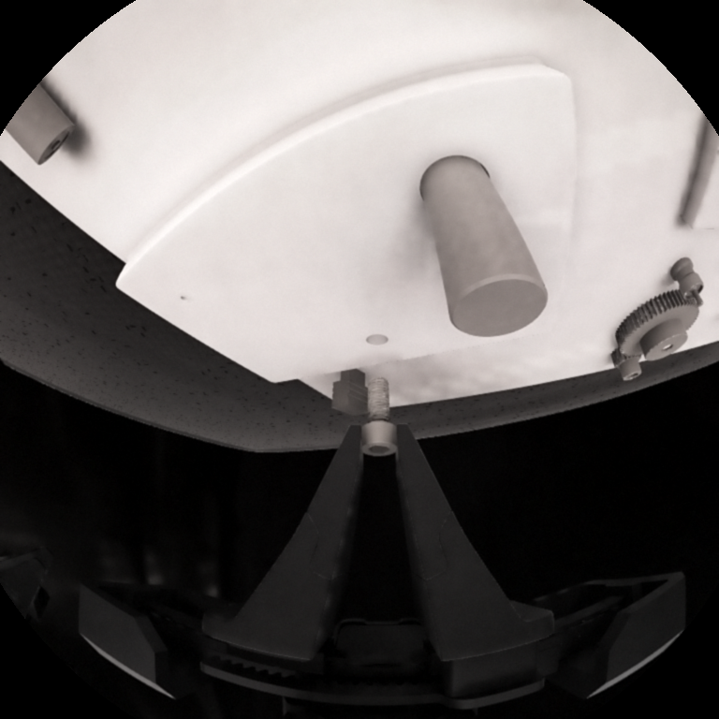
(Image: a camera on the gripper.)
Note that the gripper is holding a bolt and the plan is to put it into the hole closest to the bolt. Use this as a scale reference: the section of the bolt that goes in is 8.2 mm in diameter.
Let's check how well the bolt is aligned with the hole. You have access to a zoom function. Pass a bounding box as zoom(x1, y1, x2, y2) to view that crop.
zoom(300, 290, 490, 480)
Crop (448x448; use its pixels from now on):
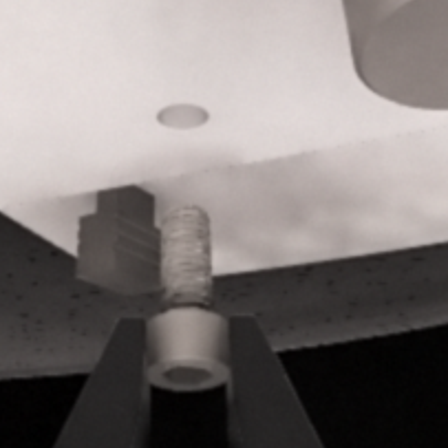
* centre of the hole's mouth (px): (182, 117)
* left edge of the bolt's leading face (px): (160, 218)
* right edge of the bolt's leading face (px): (210, 217)
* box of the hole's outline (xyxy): [157, 104, 208, 130]
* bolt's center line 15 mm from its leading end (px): (186, 297)
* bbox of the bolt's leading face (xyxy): [161, 203, 209, 231]
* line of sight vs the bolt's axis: 55.0 degrees
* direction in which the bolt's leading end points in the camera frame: [0.02, -0.77, 0.64]
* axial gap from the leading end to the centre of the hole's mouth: 18.0 mm
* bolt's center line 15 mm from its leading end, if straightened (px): (186, 305)
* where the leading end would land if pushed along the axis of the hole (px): (184, 124)
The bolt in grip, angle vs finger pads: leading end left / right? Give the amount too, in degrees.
0.0 degrees
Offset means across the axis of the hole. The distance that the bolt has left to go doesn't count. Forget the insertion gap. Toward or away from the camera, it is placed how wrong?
Too far away from the camera
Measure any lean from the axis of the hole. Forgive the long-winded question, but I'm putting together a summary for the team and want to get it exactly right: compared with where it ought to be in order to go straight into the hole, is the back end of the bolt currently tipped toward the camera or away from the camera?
Toward
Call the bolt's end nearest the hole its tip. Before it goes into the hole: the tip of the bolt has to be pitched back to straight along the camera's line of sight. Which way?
Toward the lens
